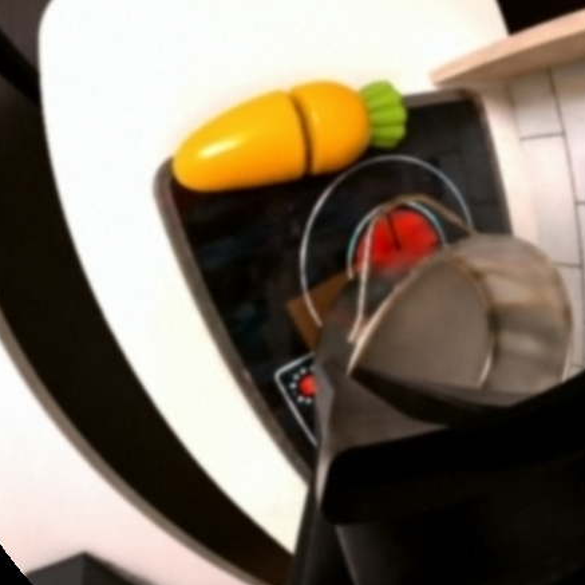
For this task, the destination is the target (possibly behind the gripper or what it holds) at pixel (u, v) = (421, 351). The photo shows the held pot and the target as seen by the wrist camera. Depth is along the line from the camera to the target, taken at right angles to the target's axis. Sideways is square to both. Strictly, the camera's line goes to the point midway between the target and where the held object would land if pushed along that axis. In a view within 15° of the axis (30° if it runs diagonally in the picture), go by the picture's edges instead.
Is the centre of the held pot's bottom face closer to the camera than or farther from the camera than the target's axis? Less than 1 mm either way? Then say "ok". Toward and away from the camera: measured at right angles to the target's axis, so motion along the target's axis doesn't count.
Closer
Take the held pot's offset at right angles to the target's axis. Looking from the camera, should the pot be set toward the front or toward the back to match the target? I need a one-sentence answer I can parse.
It should be set toward the back.
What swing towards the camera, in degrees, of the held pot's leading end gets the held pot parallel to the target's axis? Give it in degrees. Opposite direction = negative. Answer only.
+5
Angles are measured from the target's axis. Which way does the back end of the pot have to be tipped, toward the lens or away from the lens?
Away from the lens
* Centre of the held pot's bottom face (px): [416, 353]
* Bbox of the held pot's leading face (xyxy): [314, 249, 491, 443]
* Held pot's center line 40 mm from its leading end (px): [467, 381]
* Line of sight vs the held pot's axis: 38 degrees
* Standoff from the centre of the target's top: 18.2 mm
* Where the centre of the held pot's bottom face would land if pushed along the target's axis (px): [396, 342]
